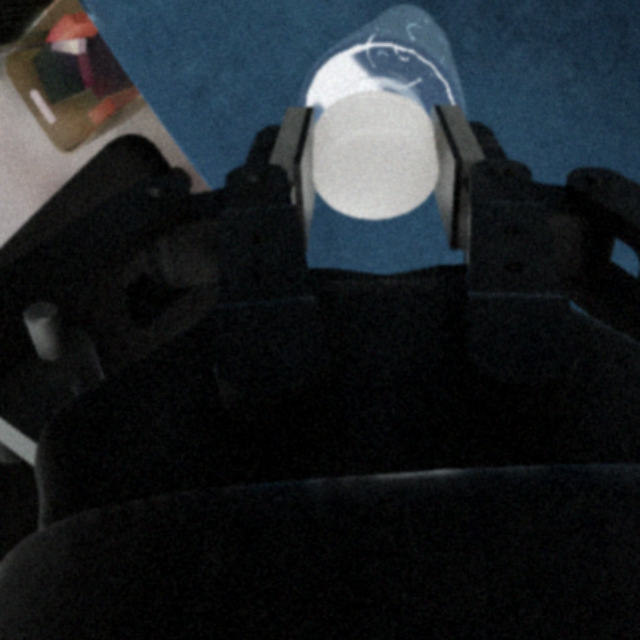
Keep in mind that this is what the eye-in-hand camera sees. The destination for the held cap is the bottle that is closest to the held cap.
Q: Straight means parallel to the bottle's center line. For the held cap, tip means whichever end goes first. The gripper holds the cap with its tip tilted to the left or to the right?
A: The tip is tilted to the left.

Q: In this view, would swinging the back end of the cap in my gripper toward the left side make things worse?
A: No

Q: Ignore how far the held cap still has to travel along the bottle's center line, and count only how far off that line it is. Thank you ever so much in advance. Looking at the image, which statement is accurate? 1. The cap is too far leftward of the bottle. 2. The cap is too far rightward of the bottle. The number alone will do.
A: 2

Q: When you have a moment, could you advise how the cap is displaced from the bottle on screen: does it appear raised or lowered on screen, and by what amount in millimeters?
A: Raised, 4.6 mm

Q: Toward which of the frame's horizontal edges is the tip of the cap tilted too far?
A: Toward the top edge

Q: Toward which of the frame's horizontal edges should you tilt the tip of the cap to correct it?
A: Toward the bottom edge
